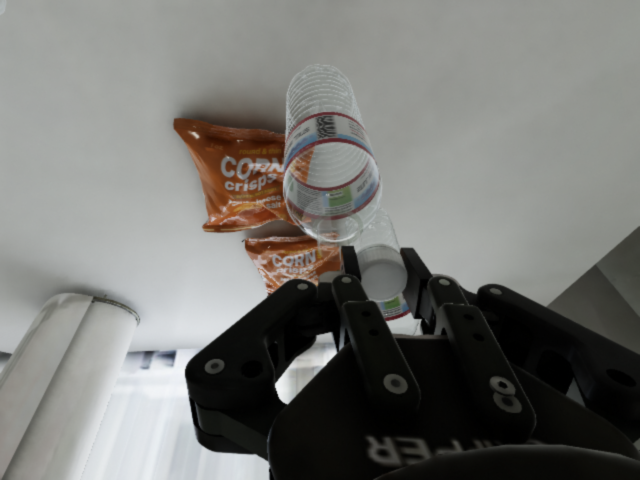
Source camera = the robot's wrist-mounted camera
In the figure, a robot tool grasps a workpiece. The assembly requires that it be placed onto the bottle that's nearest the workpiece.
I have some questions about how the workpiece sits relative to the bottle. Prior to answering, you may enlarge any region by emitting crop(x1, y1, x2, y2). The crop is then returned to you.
crop(260, 180, 440, 360)
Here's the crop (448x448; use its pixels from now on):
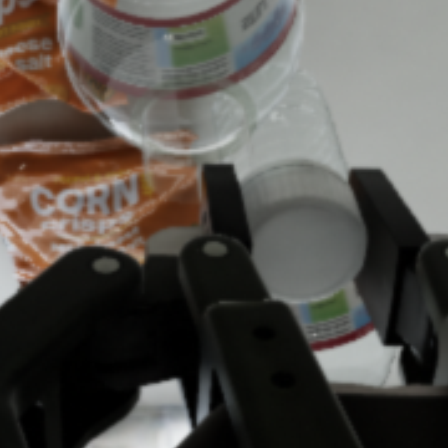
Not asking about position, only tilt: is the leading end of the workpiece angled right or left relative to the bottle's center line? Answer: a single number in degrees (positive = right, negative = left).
1
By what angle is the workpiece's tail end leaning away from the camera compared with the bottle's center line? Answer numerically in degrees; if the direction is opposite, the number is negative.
-19
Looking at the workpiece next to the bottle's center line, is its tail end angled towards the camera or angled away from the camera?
Towards
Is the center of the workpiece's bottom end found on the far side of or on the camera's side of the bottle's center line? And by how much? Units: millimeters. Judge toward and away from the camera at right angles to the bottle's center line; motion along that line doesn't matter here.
Far side, 11 mm
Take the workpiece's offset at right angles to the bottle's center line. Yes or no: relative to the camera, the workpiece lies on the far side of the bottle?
Yes
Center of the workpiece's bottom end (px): [291, 213]
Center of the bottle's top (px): [193, 125]
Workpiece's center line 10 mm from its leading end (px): [297, 240]
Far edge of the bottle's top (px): [203, 166]
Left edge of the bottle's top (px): [131, 137]
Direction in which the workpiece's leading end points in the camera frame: [0.02, -0.50, 0.87]
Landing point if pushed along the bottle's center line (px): [274, 141]
